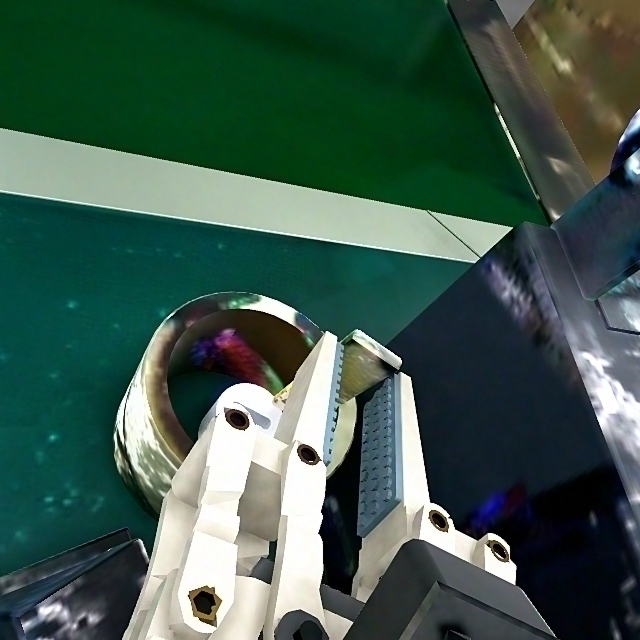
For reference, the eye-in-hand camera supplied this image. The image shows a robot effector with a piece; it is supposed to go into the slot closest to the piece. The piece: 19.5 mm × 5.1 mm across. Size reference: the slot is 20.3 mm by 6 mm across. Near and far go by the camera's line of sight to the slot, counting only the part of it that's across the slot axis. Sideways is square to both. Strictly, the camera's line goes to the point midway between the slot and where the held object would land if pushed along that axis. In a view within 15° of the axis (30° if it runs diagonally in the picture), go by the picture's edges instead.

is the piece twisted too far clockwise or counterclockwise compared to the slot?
clockwise

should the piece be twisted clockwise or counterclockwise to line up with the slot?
counterclockwise

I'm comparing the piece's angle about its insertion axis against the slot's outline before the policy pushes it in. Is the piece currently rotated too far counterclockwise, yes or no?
No.

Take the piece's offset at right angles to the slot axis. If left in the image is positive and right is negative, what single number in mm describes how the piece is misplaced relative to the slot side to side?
-12 mm

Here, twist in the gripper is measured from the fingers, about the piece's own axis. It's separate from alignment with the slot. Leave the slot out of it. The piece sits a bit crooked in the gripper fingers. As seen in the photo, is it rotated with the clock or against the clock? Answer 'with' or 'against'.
with

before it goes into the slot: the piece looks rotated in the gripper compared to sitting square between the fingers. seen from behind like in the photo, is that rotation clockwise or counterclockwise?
clockwise

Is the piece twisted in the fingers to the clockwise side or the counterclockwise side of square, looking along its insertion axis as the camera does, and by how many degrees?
the clockwise side, 7 degrees

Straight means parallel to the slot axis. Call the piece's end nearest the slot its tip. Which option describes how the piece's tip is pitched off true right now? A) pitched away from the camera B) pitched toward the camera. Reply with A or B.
A
